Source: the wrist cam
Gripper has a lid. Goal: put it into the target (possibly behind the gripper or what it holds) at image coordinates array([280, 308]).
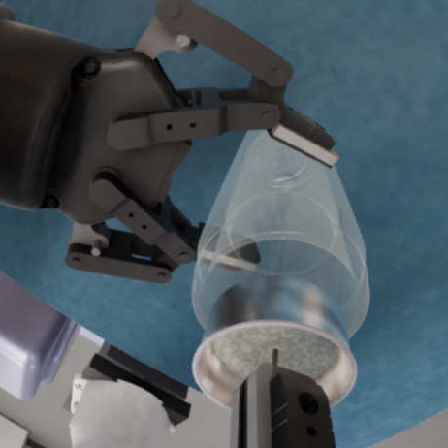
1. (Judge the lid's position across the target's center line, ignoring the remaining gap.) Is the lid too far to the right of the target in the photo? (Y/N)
N
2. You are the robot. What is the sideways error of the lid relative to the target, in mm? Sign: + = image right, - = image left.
-1.2 mm
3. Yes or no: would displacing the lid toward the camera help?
Yes
